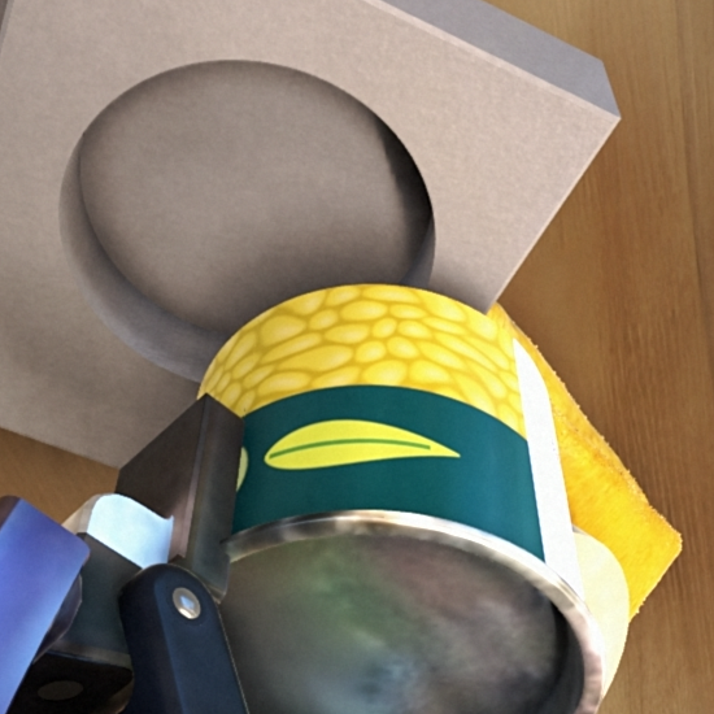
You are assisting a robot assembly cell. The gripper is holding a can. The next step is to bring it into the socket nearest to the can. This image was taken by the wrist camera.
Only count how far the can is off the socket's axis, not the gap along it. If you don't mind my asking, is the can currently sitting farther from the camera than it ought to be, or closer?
farther
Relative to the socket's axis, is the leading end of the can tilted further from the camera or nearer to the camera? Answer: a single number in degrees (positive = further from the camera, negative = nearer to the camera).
1
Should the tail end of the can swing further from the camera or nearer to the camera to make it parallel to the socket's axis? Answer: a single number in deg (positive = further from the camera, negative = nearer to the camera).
1
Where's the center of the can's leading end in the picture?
(371, 434)
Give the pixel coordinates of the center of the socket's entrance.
(246, 244)
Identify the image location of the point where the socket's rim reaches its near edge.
(256, 61)
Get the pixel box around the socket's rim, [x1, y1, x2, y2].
[58, 59, 435, 391]
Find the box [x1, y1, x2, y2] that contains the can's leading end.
[195, 283, 550, 556]
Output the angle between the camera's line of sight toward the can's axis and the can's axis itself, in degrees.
40
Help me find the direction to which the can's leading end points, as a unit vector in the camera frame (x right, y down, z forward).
[0.05, -0.66, 0.75]
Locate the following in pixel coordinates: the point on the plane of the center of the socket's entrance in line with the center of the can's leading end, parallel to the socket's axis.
(372, 388)
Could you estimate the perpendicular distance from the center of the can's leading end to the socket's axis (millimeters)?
38
